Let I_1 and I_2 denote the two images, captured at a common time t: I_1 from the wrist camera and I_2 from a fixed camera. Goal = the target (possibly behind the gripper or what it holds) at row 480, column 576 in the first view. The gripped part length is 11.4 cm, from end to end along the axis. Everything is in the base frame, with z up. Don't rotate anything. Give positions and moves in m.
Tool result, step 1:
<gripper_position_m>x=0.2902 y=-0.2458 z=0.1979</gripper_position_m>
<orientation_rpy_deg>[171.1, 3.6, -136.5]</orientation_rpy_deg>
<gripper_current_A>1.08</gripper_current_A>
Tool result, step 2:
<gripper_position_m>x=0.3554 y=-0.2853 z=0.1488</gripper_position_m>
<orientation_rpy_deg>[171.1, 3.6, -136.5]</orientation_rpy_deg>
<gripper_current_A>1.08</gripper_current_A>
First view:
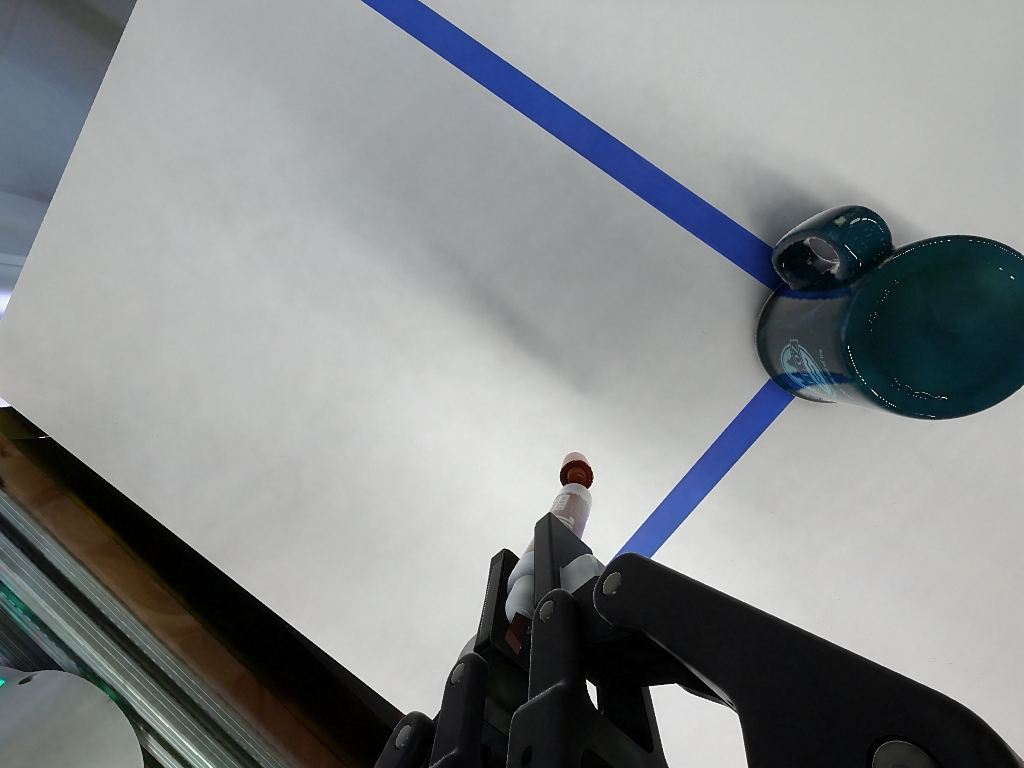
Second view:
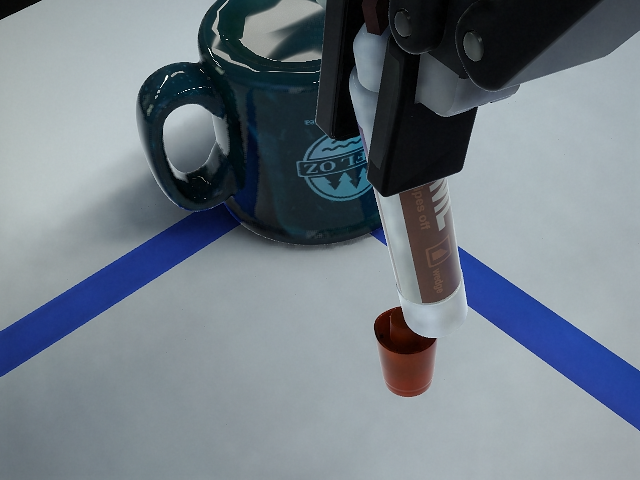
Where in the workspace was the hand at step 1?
x=0.2902 y=-0.2458 z=0.1979
